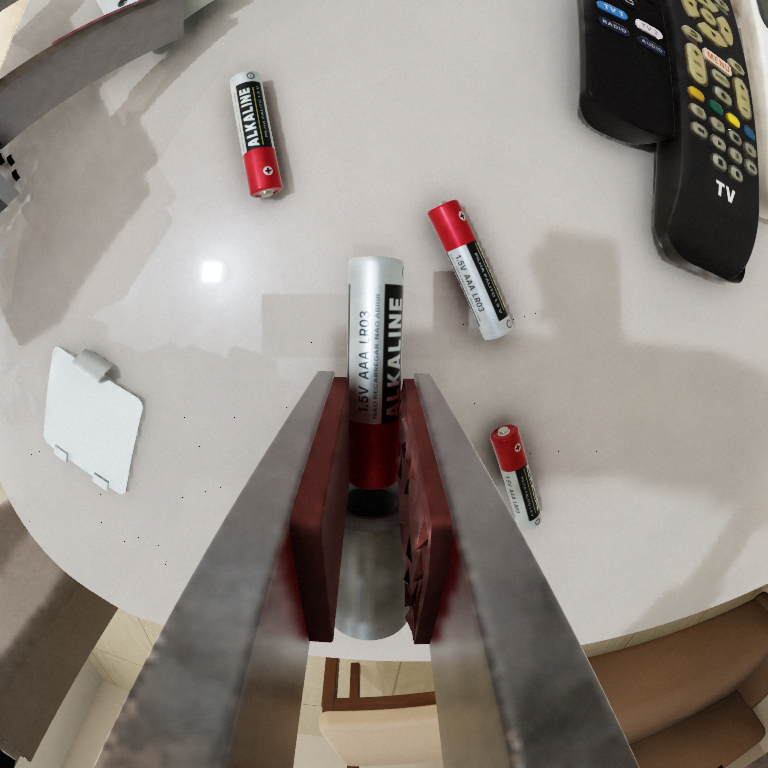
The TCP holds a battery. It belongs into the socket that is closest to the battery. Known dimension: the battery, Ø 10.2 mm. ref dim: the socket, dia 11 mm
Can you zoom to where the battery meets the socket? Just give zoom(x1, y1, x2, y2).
zoom(250, 300, 510, 560)
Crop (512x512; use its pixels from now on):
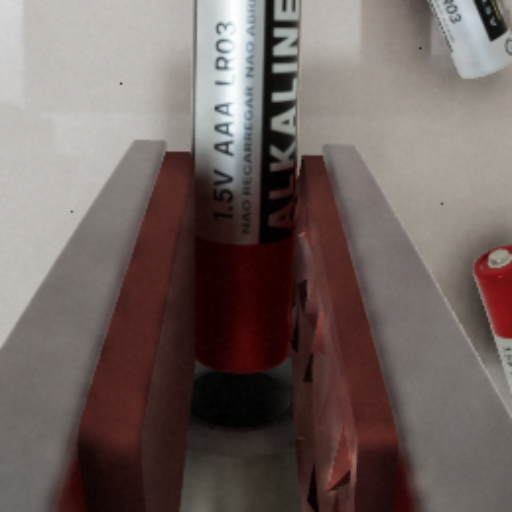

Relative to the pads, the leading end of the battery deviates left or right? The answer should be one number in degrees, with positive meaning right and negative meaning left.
0

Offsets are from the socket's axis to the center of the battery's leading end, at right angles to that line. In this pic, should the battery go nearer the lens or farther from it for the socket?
Nearer

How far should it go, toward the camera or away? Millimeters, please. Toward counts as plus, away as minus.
+2.2 mm

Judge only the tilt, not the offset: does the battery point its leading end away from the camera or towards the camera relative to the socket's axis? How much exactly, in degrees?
5° towards

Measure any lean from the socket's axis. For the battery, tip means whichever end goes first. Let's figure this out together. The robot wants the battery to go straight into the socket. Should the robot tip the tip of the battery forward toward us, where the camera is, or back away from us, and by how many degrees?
Back away from us, 5 degrees.

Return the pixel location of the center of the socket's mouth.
[236, 397]

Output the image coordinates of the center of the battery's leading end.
[240, 362]

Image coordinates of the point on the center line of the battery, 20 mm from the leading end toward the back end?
[243, 174]

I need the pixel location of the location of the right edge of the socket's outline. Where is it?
[290, 397]

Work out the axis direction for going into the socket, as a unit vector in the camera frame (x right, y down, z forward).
[-0.03, 0.96, 0.28]

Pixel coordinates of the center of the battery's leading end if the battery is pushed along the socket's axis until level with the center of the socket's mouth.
[239, 385]

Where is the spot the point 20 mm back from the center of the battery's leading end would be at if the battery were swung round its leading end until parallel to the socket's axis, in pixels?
[244, 178]
